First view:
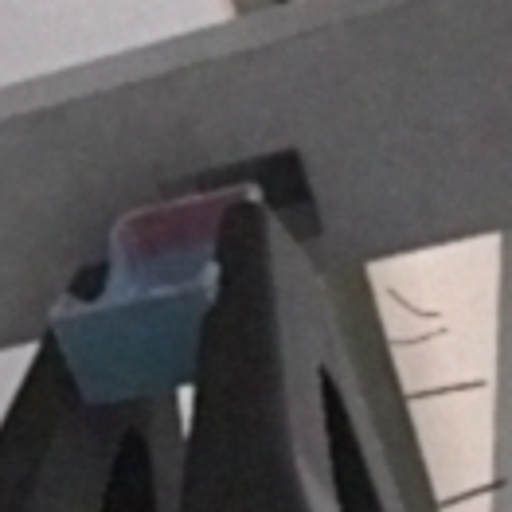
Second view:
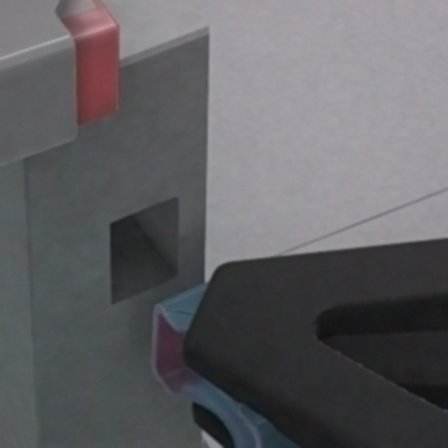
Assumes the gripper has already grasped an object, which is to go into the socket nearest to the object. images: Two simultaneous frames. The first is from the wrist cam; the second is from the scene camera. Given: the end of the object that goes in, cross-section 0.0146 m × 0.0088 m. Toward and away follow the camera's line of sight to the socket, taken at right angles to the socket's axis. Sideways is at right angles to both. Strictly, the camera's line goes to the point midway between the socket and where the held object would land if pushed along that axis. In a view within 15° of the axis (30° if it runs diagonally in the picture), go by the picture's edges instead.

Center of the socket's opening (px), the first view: (240, 208)
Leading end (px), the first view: (204, 237)
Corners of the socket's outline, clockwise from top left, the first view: (155, 183), (297, 145), (326, 234), (184, 269)
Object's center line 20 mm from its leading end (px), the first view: (151, 333)
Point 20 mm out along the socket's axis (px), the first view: (203, 277)
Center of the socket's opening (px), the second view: (144, 250)
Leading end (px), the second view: (181, 320)
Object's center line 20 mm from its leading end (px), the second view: (273, 433)
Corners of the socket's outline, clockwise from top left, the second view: (109, 223), (178, 194), (178, 277), (111, 305)
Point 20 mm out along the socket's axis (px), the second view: (224, 357)
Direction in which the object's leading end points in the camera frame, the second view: [-0.59, -0.63, 0.51]
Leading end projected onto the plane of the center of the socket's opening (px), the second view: (136, 260)
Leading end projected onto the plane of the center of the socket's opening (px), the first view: (225, 201)
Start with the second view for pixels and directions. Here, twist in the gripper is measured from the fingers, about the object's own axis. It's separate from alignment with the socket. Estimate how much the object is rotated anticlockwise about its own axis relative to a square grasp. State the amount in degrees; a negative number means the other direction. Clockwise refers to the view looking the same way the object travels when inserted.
-1
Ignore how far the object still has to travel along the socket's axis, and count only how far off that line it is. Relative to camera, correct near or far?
Near
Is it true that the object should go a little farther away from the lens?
No
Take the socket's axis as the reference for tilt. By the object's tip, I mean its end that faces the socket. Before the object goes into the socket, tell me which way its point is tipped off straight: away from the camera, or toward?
Toward
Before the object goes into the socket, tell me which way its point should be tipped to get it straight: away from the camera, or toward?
Away
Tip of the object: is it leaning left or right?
Left.
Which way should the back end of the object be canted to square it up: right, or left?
It should be canted left.
